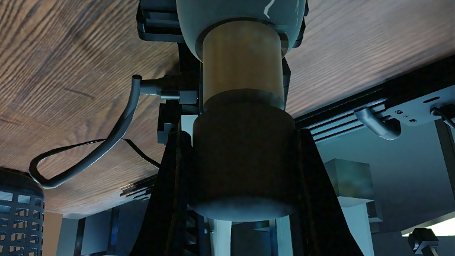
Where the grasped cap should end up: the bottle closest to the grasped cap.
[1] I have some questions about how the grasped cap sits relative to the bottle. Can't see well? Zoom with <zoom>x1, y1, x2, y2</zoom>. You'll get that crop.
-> <zoom>150, 66, 340, 256</zoom>
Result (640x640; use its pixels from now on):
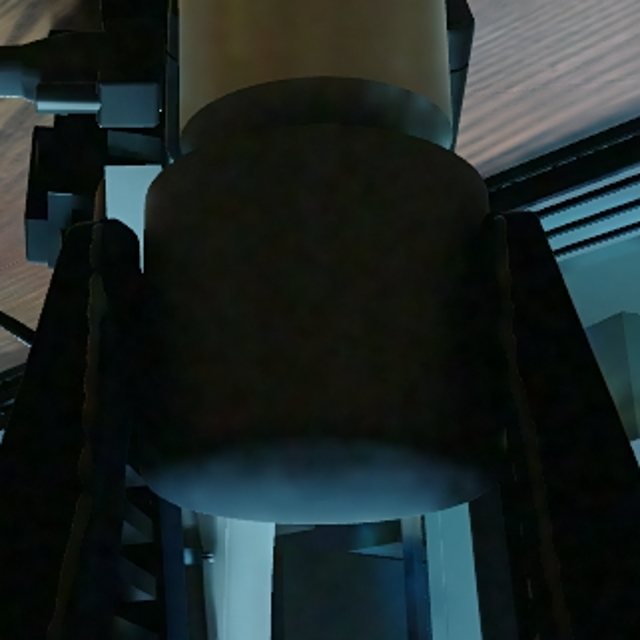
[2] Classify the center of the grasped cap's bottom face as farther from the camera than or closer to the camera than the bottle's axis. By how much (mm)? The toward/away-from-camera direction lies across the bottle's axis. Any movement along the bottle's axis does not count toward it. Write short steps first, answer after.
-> Leading end at (315, 210), bottle at (316, 153)
Gap along the axis ≈ 5.8 mm
Pushed straight on, it lands at (313, 154)
Its miss has a component of 1.4 px farther from the camera
Scale that way ≈ 4.6 px/mm
Offset = 1.4 / 4.6 = 0.3 mm
Answer: farther, 0.3 mm
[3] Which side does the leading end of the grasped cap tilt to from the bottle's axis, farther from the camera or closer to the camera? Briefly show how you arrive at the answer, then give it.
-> Leading end at (315, 210)
20 mm back along its center line: (320, 415)
If it were straight, that would be at (322, 418)
The difference has a component of 2.6 px closer to the camera
At about 2.86 px/mm, that's 2.6 / 2.86 = 0.9 mm
Its back end leans asin(0.9 / 20) = 3° that way, so its leading end points farther from the camera
Answer: farther
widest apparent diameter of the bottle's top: 271 px
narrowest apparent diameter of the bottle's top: 120 px
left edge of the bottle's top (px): (178, 158)
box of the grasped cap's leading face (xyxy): [144, 124, 488, 277]
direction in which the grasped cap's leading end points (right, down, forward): [0.00, -0.90, 0.44]
